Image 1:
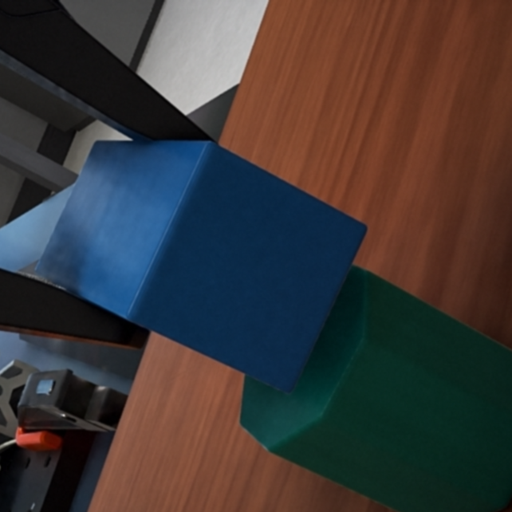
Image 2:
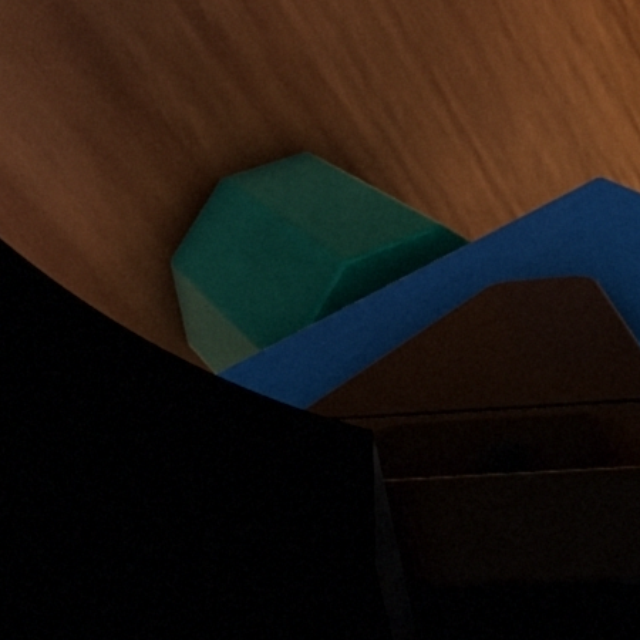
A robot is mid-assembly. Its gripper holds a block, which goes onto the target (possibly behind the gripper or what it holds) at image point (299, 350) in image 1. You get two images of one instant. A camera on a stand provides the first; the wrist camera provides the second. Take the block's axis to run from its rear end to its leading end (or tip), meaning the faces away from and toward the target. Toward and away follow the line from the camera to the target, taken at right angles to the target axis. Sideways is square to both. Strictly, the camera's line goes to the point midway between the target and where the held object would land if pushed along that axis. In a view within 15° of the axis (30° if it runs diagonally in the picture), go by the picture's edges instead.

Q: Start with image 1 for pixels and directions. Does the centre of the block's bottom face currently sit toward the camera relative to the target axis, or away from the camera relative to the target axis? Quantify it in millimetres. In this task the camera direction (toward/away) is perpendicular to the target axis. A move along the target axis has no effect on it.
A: 4 mm away
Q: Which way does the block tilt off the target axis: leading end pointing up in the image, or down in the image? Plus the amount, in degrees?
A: 1° up
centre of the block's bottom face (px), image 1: [253, 287]
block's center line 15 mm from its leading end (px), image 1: [180, 251]
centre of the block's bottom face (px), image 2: [427, 374]
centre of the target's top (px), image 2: [413, 365]
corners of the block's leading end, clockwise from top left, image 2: [154, 402], [599, 173], [625, 354], [228, 607]
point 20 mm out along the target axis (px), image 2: [503, 435]
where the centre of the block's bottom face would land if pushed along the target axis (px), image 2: [379, 337]
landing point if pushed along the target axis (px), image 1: [305, 315]
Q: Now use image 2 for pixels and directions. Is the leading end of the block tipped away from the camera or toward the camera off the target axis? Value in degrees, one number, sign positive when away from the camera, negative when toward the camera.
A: -1
